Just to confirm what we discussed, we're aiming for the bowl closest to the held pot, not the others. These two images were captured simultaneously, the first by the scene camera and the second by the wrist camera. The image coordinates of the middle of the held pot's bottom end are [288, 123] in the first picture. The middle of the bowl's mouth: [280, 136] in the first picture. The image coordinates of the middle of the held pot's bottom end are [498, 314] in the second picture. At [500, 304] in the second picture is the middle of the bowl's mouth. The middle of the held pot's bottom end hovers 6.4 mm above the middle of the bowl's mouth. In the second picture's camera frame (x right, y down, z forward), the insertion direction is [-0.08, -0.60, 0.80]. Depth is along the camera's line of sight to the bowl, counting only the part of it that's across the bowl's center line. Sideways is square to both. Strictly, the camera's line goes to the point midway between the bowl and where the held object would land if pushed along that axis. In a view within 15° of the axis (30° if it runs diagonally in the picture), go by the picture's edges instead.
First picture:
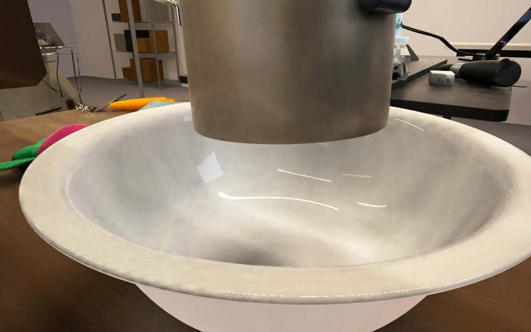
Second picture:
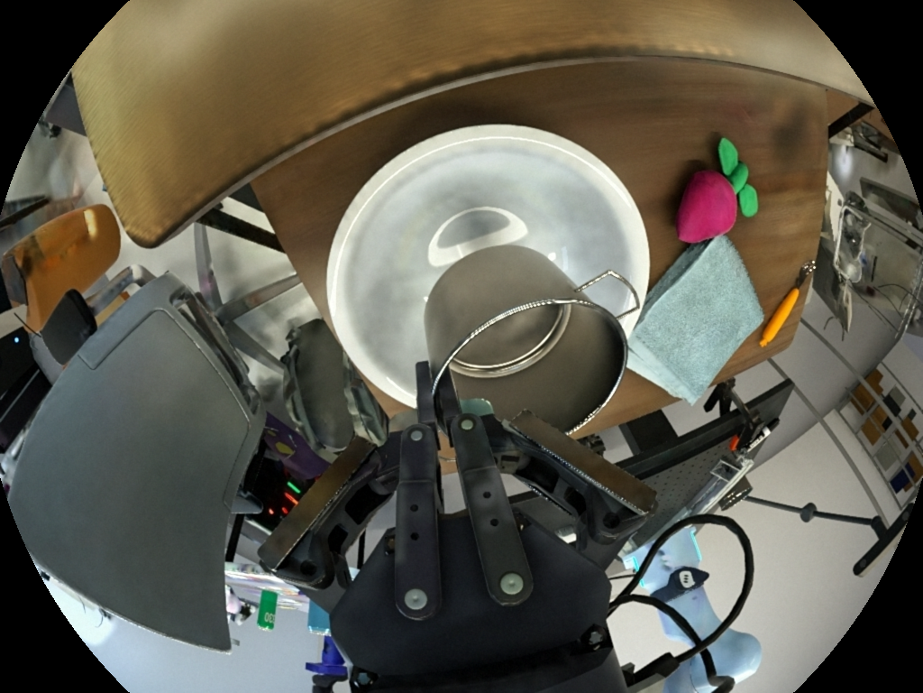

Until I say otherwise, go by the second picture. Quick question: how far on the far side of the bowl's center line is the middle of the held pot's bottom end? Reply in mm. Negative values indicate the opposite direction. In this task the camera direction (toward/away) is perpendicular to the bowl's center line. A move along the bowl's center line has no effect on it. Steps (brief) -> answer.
The second picture: leading end at [498, 314], bowl at [500, 304]
The first picture: leading end at [288, 123], bowl at [280, 136]
Let g be the gap along the axis, d the offset away from the second picture's camera, and s the offset to the right in the second picture
s ≈ -2.9 mm
In the second picture it looks 5.4 mm out along the axis: 0.52 g + 0.85 d + 0.01 s = 5.4
In the first picture it looks 6.3 mm out along the axis: 0.96 g + 0.25 d + 0.15 s = 6.3
Solving: g = 6.4 mm, d = 2.5 mm
Answer: 2.5
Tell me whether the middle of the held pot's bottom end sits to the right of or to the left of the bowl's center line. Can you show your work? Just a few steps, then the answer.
Leading end at [498, 314], bowl at [500, 304]
Gap along the axis ≈ 6.4 mm
Pushed straight in, it lands at [496, 309]
Its miss has a component of 4.8 px left
Scale that way ≈ 1.63 px/mm
Offset = 4.8 / 1.63 = 2.9 mm
Answer: left
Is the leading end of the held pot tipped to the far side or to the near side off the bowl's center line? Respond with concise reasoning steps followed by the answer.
If it were straight, the held pot would be seen about 33° from end-on
It's seen about 36° from end-on
Its tail end leans 36 - 33 = 3° to the far side, so its leading end points to the near side
Answer: near side
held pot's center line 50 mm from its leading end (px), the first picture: [286, 9]
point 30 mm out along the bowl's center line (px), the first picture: [281, 72]
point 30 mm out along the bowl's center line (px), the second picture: [510, 332]
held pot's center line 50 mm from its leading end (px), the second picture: [526, 369]
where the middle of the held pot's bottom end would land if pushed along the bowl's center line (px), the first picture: [288, 136]
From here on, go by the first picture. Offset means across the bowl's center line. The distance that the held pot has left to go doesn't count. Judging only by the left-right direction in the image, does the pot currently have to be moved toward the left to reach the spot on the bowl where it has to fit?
Yes
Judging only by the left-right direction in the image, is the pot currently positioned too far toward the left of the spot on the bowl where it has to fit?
No
